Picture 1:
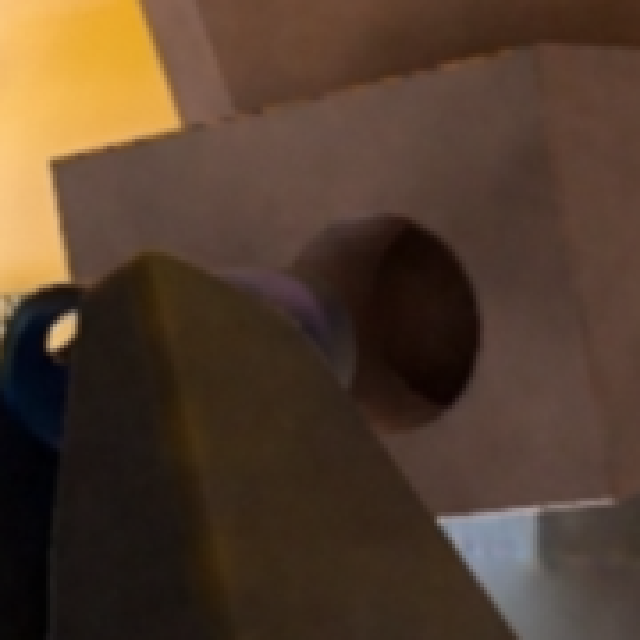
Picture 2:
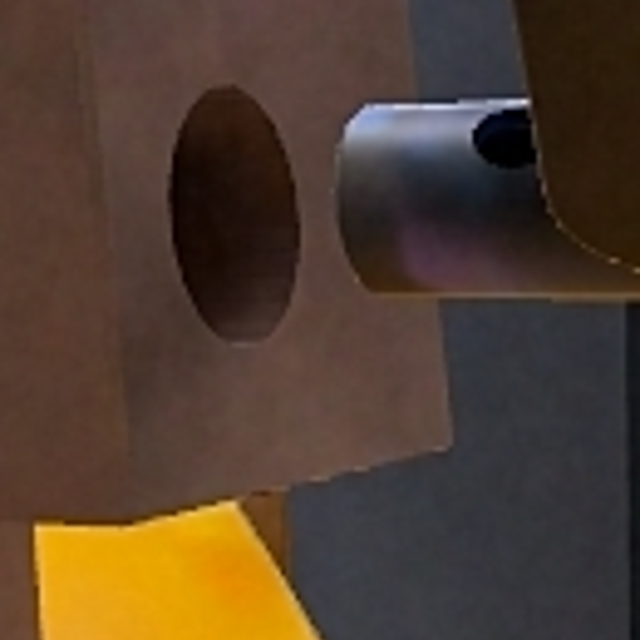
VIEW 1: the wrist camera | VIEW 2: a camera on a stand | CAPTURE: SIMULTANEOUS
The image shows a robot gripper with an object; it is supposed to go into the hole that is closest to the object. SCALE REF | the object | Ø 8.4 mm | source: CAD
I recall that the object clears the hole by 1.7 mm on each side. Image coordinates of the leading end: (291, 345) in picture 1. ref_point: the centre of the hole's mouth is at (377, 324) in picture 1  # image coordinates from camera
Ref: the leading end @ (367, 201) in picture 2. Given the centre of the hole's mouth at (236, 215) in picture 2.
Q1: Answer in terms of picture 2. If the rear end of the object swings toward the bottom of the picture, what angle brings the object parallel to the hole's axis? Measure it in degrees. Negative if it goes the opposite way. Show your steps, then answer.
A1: Leading end at (367, 201)
10 mm back along its center line: (609, 197)
If it were straight, that would be at (602, 192)
The difference has a component of 5.5 px toward the bottom of the picture
At about 23.9 px/mm, that's 5.5 / 23.9 = 0.2 mm
Its rear end leans asin(0.2 / 10) = 1° that way, so its leading end points toward the top of the picture
=> -1

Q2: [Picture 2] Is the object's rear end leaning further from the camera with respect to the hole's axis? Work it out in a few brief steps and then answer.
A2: Leading end at (367, 201)
10 mm back along its center line: (609, 197)
If it were straight, that would be at (602, 192)
The difference has a component of 8.2 px further from the camera
At about 9.85 px/mm, that's 8.2 / 9.85 = 0.8 mm
Its rear end leans asin(0.8 / 10) = 5° that way, so its leading end points nearer to the camera
=> Yes

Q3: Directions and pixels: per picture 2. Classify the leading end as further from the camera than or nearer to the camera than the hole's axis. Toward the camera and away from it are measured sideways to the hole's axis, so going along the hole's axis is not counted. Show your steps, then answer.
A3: Picture 2: leading end at (367, 201), hole at (236, 215)
Picture 1: leading end at (291, 345), hole at (377, 324)
Let g be the gap along the axis, d the offset away from picture 2's camera, and s the offset downward in picture 2
s ≈ -0.4 mm
In picture 2 it looks 5.5 mm out along the axis: 0.89 g + 0.46 d = 5.5
In picture 1 it looks 4.5 mm out along the axis: 0.46 g + 0.88 d - 0.05 s = 4.5
Solving: g = 4.9 mm, d = 2.5 mm
=> Further

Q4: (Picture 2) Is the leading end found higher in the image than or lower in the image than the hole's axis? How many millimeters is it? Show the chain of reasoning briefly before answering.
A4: Leading end at (367, 201), hole at (236, 215)
Gap along the axis ≈ 4.9 mm
Pushed straight in, it lands at (262, 205)
Its miss has a component of 9.1 px toward the top of the picture
Scale that way ≈ 22.08 px/mm
Offset = 9.1 / 22.08 = 0.4 mm
=> 0.4 mm higher
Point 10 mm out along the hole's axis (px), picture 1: (283, 341)
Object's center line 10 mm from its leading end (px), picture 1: (173, 362)
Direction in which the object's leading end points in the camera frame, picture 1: [0.63, -0.06, 0.77]
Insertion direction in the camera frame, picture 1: [0.56, -0.08, 0.82]
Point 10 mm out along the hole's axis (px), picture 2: (458, 207)
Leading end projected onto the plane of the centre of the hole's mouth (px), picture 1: (336, 337)

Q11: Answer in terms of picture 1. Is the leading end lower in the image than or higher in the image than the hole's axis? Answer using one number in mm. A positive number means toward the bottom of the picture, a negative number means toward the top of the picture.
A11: +0.3
